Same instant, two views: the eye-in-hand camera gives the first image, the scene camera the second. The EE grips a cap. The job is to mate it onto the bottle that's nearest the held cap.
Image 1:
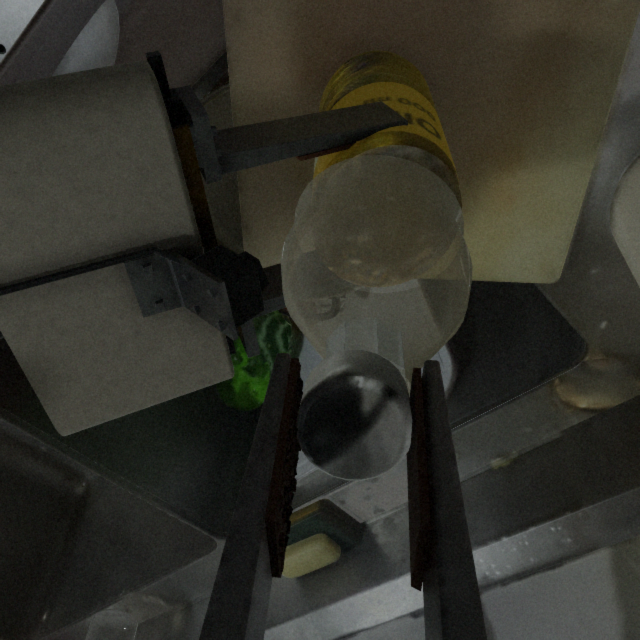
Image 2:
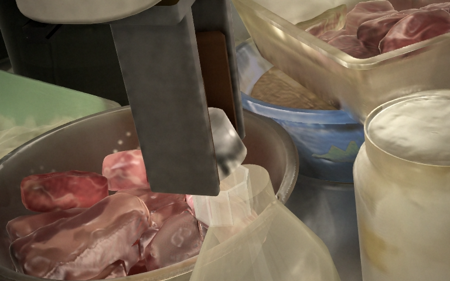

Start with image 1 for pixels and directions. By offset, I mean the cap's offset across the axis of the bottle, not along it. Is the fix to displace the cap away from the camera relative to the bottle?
Yes

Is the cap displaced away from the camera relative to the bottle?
No

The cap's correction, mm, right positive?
3 mm

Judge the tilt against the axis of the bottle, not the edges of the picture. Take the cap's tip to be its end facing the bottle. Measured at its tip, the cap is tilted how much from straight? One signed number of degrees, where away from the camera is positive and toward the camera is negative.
+21.9°

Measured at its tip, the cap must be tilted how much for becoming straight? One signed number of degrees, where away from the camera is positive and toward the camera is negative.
-21.9°
